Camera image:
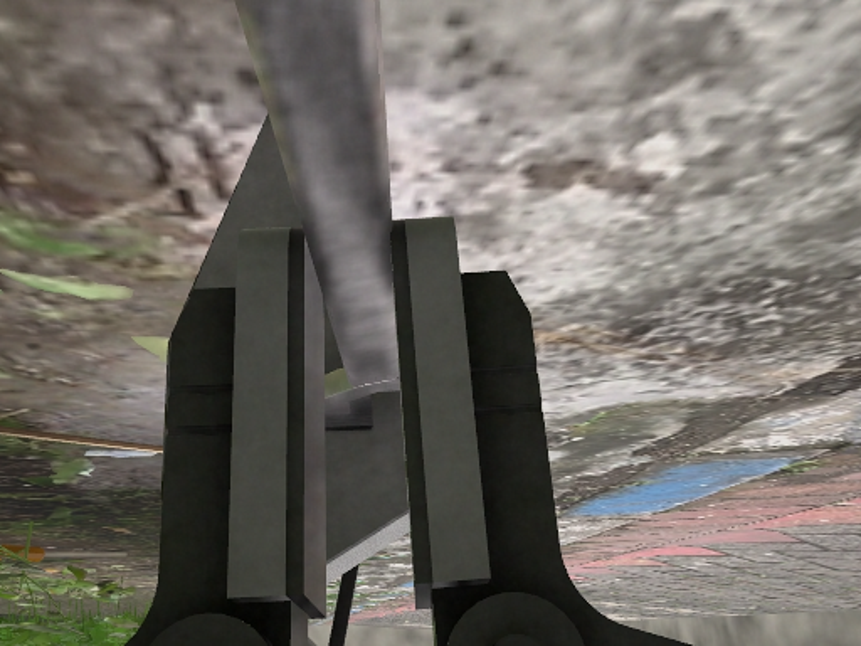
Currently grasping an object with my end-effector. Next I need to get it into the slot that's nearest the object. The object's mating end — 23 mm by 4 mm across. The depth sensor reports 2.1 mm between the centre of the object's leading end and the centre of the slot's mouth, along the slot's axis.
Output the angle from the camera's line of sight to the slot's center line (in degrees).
13°
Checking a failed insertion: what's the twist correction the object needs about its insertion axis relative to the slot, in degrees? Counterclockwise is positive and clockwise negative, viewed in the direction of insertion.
-9°
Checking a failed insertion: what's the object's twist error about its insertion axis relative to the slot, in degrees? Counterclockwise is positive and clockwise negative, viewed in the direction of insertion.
9°
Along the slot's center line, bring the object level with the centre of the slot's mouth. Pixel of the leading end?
[378, 400]
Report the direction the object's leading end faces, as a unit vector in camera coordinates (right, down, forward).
[-0.02, 0.27, 0.96]
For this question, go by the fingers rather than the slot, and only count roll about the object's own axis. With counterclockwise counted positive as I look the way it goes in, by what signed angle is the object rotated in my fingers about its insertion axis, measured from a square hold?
8°
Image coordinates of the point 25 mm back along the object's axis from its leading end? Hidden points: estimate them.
[373, 366]
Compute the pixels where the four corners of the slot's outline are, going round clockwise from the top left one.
[233, 399], [372, 395], [372, 429], [232, 434]
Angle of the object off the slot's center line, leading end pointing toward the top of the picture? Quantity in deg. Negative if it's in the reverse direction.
2
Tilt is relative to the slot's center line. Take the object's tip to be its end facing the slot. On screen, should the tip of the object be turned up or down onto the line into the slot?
down
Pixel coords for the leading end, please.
[378, 398]
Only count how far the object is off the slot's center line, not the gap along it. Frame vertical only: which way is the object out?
Toward the top
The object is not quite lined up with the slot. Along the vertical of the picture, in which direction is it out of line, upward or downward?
Upward
